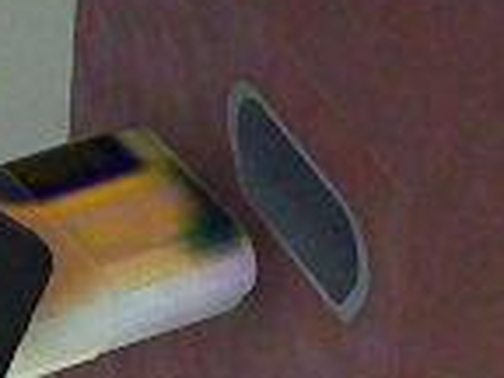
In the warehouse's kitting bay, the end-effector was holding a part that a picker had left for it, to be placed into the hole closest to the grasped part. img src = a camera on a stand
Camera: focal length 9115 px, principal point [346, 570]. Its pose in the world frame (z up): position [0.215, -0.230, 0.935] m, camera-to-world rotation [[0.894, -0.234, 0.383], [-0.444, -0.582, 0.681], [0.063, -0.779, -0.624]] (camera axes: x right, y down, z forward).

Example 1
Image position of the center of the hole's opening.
[296, 202]

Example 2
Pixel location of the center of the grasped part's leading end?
[193, 212]

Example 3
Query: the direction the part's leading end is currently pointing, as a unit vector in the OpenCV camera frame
[0.85, -0.30, 0.44]

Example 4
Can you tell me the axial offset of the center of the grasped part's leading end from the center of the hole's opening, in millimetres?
3

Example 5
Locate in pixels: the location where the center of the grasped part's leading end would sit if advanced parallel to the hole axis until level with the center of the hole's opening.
[224, 205]

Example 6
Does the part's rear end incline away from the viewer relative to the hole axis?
No

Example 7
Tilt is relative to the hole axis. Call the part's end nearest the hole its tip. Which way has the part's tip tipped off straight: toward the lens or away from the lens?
Away from the lens, by 3.6°.

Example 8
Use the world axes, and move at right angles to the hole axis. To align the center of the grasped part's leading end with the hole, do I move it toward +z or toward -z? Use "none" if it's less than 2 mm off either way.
+z

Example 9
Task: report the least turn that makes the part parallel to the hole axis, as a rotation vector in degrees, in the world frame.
[0, 1, -5]

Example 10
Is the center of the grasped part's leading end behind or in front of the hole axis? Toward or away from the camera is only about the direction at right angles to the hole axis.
Behind

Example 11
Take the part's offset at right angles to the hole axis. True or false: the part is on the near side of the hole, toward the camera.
False

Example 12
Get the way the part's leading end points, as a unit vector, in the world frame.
[1.00, 0.09, 0.01]

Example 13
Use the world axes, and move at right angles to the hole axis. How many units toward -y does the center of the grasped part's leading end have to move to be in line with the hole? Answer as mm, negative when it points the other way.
13

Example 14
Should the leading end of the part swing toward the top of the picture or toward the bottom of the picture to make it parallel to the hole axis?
Down

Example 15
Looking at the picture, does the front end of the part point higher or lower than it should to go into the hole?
higher
